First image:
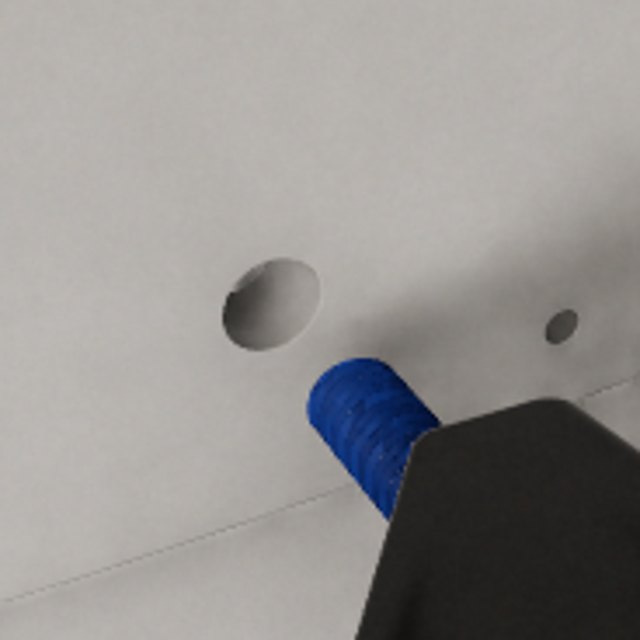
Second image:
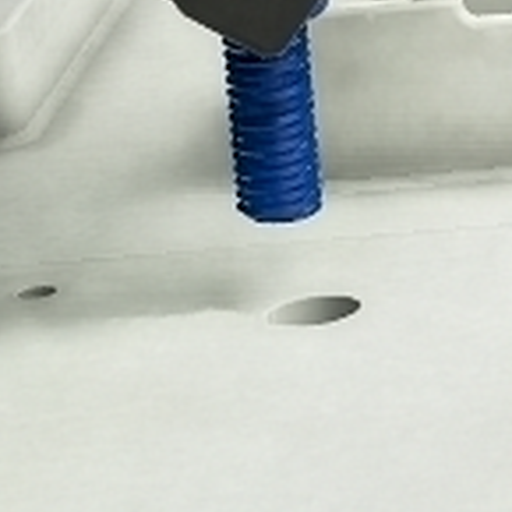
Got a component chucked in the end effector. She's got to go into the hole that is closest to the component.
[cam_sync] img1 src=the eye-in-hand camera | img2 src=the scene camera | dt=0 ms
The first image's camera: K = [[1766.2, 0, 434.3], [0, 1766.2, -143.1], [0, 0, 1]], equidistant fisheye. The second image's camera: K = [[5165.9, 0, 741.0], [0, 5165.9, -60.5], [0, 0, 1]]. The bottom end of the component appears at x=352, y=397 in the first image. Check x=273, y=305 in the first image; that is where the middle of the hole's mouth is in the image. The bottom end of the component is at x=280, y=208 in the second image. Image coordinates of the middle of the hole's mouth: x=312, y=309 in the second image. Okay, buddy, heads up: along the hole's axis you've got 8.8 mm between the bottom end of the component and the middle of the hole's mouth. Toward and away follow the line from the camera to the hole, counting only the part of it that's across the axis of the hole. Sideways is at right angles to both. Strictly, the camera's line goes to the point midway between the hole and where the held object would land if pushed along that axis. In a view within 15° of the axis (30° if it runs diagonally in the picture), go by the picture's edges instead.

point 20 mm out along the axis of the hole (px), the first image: x=387, y=440
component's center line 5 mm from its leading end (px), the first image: x=377, y=427
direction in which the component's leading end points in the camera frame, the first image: [-0.43, -0.22, 0.87]
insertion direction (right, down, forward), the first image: [-0.49, -0.31, 0.81]
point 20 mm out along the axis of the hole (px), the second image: x=285, y=106
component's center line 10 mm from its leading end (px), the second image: x=271, y=110
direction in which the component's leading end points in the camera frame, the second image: [0.05, 0.94, 0.34]
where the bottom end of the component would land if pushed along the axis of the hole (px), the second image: x=291, y=296
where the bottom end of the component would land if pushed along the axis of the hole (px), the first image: x=304, y=340

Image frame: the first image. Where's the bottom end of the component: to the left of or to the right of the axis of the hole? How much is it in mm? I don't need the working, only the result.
0 mm

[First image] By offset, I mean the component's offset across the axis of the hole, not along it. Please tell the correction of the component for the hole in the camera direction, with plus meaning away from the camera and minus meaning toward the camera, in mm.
-5 mm

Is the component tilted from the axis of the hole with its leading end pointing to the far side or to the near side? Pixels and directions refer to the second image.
far side
